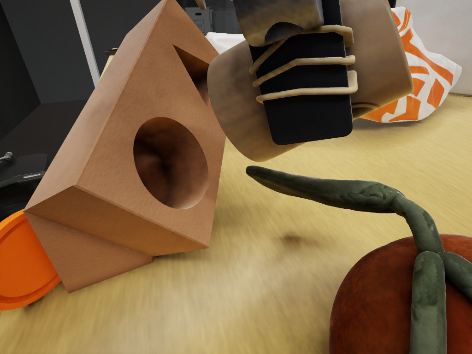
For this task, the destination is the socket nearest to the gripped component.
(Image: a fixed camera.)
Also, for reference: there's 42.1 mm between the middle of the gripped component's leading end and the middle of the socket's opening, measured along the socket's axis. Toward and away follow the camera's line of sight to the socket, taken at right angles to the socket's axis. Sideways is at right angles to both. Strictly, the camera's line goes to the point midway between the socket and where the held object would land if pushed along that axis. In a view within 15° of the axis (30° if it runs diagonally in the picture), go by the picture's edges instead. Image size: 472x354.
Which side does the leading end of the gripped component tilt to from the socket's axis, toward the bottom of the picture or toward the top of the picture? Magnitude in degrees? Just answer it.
1° down
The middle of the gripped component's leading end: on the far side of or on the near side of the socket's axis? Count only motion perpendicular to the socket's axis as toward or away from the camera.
far side
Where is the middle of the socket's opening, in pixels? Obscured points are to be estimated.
(176, 162)
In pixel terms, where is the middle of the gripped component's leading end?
(245, 109)
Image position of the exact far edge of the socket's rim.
(202, 149)
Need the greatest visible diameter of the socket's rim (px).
97
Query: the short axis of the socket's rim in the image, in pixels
68
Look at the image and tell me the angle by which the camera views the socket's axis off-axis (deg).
46
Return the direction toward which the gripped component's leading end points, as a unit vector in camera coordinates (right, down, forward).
[-0.78, 0.27, 0.56]
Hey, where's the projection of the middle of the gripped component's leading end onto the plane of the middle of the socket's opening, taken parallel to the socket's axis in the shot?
(175, 143)
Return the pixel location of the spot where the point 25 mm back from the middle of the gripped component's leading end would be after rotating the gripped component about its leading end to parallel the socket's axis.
(303, 81)
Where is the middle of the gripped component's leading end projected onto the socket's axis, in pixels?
(248, 131)
